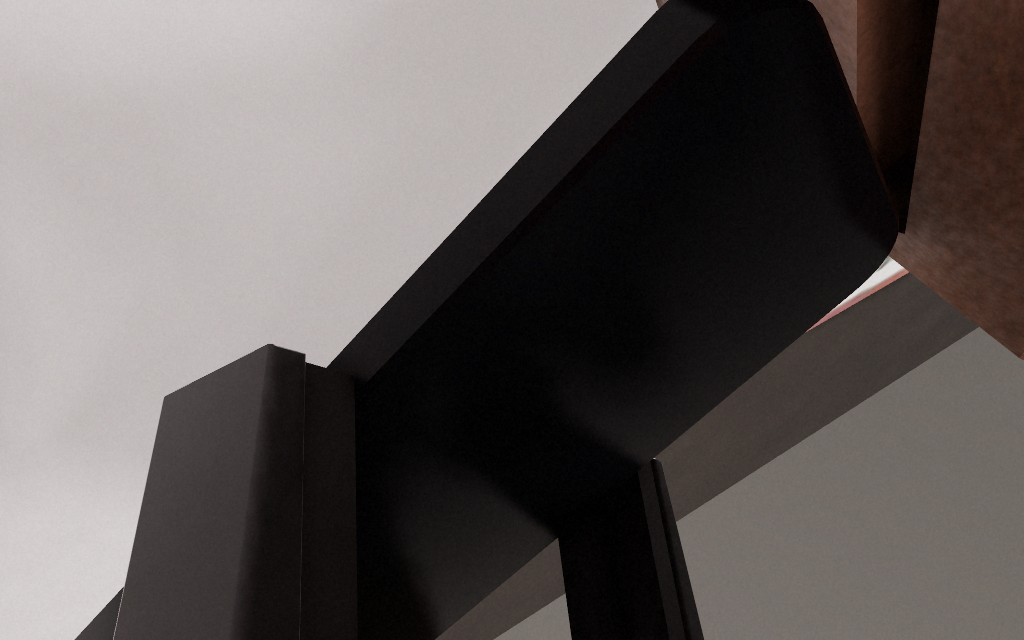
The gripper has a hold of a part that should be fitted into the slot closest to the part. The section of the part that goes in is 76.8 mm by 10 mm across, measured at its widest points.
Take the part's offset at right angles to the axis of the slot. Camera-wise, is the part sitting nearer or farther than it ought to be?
farther

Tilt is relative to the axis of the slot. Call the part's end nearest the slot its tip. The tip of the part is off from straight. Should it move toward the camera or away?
away

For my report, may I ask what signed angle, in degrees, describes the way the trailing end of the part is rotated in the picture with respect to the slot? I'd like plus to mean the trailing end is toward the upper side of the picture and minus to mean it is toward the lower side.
-2°
